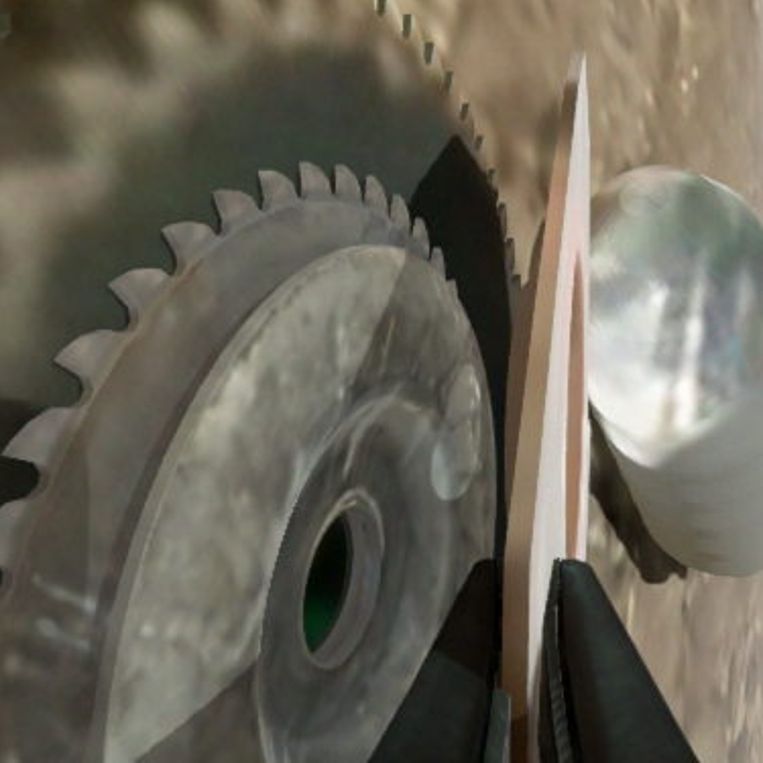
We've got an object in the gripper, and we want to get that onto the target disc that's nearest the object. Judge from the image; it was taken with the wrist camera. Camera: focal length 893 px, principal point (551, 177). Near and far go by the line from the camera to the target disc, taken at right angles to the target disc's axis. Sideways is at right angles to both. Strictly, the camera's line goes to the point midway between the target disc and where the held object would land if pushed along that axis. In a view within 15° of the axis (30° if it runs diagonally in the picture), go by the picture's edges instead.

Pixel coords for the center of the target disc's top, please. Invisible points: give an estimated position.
(374, 570)
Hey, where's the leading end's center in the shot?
(521, 409)
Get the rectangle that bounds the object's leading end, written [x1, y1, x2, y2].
[503, 275, 534, 552]
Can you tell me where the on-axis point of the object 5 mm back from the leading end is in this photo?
(553, 410)
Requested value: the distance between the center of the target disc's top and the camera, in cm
13.3 cm
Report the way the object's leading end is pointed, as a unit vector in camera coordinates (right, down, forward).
[-1.00, -0.01, 0.08]
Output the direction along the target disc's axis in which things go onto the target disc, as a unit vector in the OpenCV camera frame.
[-0.95, 0.02, 0.32]
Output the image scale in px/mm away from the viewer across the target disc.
3.6
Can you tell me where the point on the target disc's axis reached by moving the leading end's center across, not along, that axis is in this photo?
(463, 581)
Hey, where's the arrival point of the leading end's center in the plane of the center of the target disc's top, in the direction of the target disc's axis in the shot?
(444, 404)
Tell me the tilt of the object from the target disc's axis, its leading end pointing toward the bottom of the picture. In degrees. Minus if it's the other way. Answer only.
2.8
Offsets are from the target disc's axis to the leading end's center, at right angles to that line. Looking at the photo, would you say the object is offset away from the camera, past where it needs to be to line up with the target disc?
Yes
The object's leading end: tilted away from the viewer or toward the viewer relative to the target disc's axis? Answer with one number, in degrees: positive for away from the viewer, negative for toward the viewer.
-13.8
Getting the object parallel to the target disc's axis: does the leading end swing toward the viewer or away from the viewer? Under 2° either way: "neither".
away
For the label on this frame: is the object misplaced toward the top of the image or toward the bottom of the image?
Top
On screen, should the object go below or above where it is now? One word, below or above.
below
